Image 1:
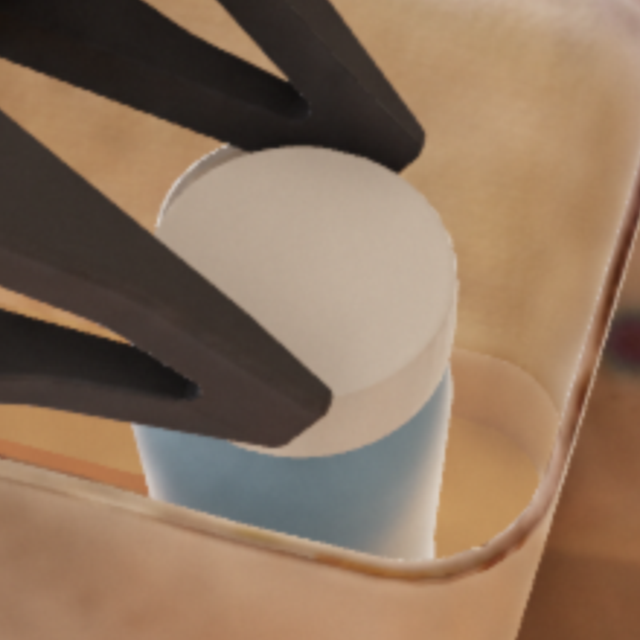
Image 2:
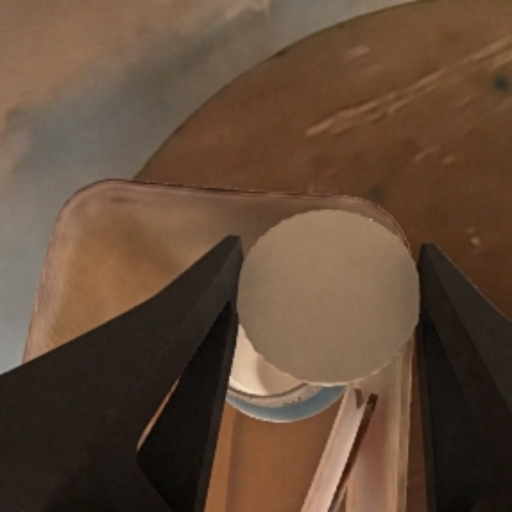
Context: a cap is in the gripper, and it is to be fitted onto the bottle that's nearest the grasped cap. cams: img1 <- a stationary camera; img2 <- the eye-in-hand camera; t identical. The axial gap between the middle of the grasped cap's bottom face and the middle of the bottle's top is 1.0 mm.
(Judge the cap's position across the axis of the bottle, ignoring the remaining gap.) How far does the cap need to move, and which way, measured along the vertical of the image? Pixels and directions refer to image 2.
7 mm toward the bottom
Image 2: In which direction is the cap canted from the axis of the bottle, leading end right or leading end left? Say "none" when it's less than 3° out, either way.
none
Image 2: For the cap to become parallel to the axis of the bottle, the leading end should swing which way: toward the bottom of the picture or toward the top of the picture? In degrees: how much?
1° up
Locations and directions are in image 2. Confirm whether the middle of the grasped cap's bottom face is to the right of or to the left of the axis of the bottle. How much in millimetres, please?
16 mm right
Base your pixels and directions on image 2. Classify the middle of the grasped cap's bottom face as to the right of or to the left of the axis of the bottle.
right
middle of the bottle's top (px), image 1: [280, 229]
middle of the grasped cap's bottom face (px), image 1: [302, 327]
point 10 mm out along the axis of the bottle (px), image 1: [277, 184]
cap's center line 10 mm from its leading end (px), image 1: [301, 285]
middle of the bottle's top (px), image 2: [262, 332]
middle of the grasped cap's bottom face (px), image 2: [328, 304]
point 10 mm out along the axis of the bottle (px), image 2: [256, 327]
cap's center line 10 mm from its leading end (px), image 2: [328, 296]
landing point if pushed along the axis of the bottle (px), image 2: [328, 305]
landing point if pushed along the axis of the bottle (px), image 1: [302, 331]
